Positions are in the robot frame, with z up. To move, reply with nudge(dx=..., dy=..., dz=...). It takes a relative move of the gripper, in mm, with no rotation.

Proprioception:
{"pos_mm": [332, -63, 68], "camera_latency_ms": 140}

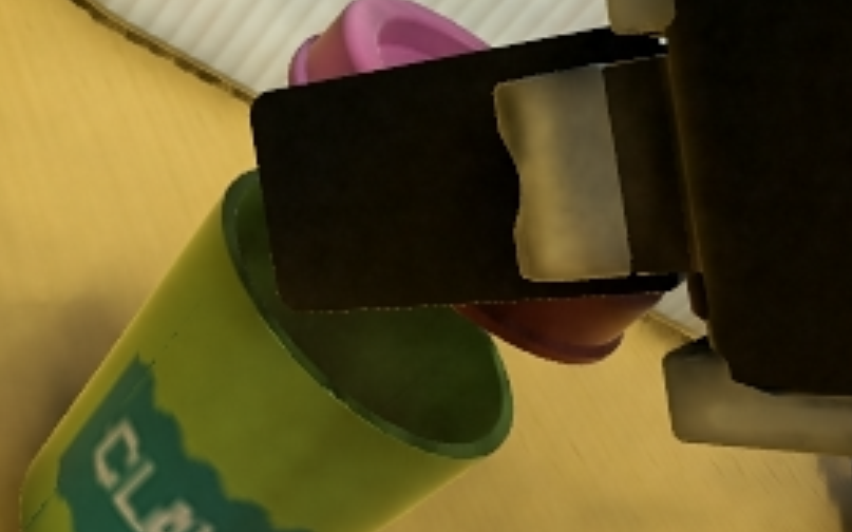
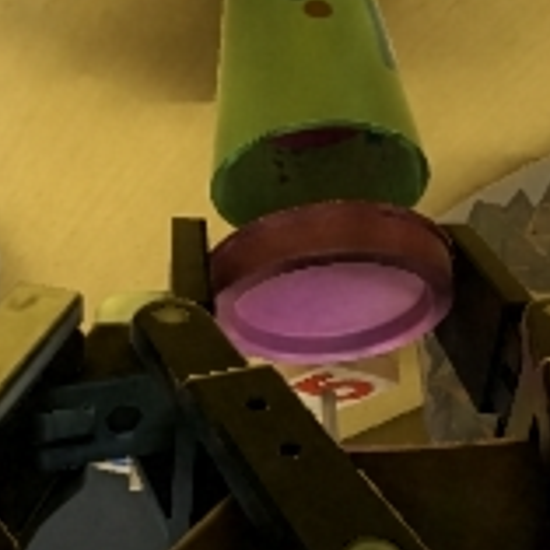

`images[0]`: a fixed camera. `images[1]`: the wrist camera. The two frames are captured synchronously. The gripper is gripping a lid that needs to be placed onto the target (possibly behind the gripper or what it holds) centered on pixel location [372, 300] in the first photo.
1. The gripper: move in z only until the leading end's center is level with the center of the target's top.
nudge(dx=0, dy=0, dz=-18)
